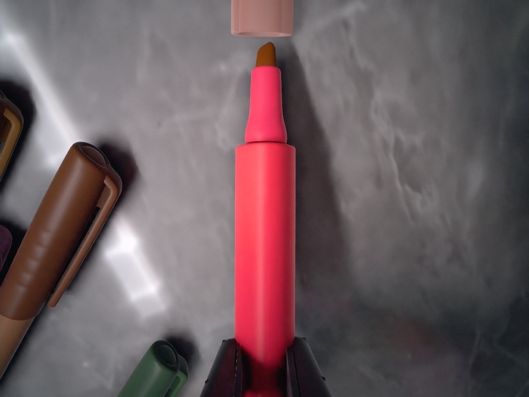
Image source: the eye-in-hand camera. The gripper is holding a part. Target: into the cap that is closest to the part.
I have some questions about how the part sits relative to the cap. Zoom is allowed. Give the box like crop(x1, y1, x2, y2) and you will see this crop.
crop(190, 0, 340, 150)
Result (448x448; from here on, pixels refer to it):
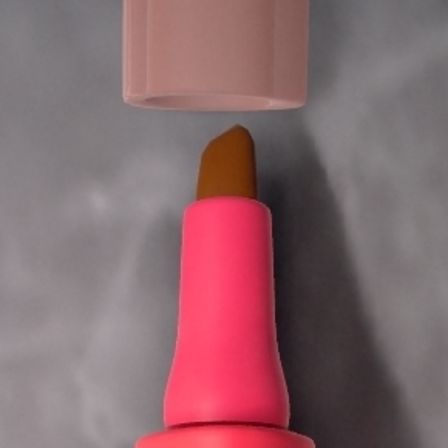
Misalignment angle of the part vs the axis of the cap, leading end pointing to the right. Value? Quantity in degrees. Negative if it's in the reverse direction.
-1
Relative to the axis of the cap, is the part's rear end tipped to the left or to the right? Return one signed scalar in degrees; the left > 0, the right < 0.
-1
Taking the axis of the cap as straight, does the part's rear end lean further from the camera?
No
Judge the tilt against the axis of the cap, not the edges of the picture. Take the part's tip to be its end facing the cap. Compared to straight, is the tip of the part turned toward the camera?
No
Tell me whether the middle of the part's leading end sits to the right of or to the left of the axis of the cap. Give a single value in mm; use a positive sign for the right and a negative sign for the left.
2
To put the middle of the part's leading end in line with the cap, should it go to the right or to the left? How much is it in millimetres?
Left, 2 mm
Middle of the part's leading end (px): (232, 124)
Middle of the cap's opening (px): (210, 102)
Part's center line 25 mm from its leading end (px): (231, 421)
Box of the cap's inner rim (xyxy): [147, 95, 273, 108]
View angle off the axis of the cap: 85 deg
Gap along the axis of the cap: 2 mm
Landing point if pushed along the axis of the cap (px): (233, 102)
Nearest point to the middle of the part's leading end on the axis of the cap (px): (209, 124)
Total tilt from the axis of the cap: 18 deg
